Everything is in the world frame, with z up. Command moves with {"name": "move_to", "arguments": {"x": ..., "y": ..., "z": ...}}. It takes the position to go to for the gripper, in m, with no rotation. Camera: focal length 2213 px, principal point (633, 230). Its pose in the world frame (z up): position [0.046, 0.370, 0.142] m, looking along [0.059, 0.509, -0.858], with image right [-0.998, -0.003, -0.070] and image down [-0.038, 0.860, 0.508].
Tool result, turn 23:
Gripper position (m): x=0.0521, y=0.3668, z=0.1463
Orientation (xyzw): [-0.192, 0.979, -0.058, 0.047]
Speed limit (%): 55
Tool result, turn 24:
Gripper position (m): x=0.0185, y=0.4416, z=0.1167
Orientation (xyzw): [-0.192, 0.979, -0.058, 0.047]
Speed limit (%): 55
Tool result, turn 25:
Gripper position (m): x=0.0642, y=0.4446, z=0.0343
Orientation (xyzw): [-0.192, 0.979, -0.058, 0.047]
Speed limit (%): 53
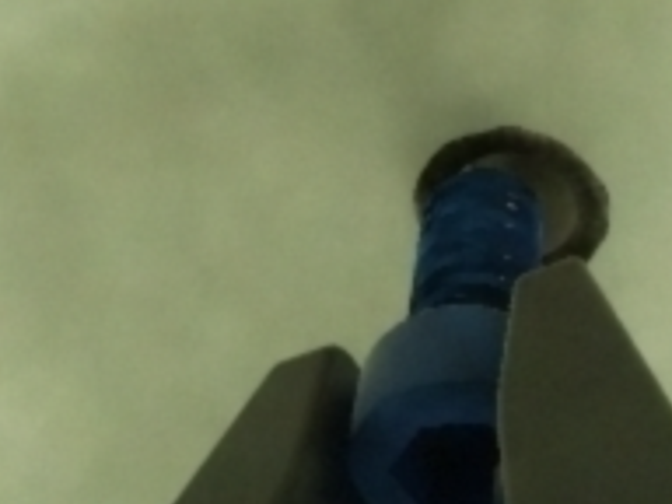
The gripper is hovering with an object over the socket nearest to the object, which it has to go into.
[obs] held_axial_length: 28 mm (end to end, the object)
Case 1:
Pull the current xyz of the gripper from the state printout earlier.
x=0.0642, y=0.4446, z=0.0343
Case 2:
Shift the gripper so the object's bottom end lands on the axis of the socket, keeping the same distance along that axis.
{"name": "move_to", "arguments": {"x": 0.0624, "y": 0.4448, "z": 0.0343}}
